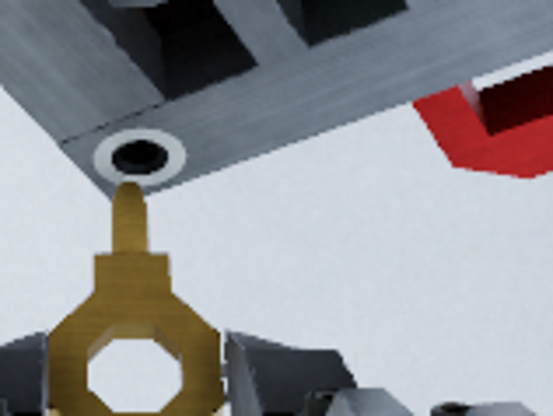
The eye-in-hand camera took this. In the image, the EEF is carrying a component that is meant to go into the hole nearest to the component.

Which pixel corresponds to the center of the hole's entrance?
[139, 158]
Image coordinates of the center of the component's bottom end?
[128, 185]
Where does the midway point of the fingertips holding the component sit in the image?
[132, 341]
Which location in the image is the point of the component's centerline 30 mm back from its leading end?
[133, 359]
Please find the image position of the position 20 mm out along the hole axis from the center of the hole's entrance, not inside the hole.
[146, 260]
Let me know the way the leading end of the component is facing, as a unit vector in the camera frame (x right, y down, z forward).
[-0.01, -0.82, 0.57]
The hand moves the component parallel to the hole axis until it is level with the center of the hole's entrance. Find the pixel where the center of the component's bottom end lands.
[127, 169]
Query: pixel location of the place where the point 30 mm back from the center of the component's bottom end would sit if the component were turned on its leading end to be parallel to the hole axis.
[137, 346]
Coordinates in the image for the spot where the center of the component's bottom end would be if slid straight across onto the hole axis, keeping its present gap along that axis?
[140, 174]
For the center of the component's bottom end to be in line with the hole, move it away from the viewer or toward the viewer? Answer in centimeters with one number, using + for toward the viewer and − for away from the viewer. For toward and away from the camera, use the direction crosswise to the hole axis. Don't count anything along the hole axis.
+0.3
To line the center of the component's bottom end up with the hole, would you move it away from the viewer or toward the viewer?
Toward
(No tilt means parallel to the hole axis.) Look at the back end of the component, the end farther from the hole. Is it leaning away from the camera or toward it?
Away
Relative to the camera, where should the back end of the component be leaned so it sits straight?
Toward the camera
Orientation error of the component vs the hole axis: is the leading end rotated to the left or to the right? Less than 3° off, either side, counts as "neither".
neither
